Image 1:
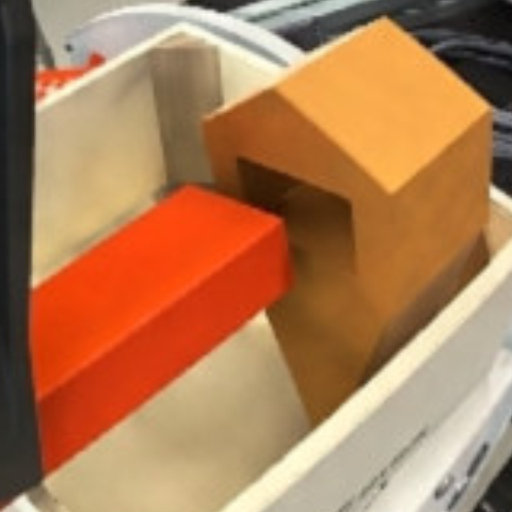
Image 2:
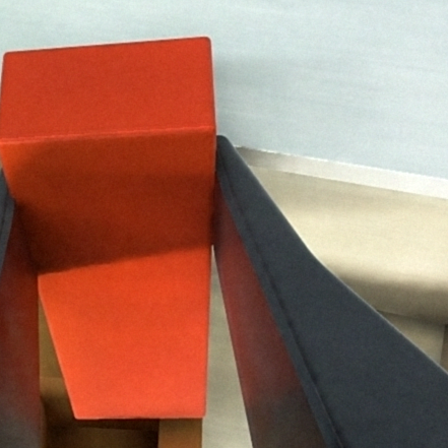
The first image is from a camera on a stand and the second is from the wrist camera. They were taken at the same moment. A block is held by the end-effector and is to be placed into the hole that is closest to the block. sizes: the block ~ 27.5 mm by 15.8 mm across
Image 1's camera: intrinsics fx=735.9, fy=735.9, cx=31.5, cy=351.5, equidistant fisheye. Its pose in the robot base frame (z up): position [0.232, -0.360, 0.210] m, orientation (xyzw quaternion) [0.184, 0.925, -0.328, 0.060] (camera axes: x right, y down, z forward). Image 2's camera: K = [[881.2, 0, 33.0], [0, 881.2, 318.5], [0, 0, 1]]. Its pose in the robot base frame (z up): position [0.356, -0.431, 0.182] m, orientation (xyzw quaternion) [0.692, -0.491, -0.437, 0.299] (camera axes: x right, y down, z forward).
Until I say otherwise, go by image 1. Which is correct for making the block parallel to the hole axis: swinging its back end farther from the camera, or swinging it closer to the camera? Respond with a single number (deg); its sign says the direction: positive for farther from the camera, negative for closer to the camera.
1
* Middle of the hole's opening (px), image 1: (295, 213)
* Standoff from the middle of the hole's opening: 6.0 mm
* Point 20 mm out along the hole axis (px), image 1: (223, 268)
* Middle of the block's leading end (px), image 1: (241, 231)

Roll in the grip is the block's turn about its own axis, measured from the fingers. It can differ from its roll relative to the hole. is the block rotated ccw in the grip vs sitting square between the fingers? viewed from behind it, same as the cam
no
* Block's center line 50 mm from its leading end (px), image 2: (124, 259)
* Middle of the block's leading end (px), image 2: (139, 385)

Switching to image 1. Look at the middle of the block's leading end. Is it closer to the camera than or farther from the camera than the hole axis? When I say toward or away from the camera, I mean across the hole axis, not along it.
Farther

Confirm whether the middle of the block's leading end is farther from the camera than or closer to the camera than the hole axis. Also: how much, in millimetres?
Farther, 10.7 mm
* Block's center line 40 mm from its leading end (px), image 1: (87, 343)
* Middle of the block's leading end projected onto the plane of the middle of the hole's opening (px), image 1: (261, 216)
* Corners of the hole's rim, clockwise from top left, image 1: (234, 154), (351, 200), (357, 276), (249, 224)

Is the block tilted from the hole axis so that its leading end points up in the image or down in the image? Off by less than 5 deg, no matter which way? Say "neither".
neither

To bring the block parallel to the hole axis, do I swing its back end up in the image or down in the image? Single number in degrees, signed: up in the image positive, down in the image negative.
-1
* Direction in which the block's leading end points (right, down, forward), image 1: [0.80, -0.56, 0.21]

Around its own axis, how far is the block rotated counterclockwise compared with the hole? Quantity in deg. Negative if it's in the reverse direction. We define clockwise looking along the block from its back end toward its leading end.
4
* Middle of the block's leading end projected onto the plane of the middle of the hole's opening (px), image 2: (140, 397)
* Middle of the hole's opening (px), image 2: (93, 415)

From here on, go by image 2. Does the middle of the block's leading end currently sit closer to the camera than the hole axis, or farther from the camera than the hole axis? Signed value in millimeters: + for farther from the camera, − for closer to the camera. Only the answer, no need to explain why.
2.4

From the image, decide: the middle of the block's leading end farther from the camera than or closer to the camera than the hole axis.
Farther
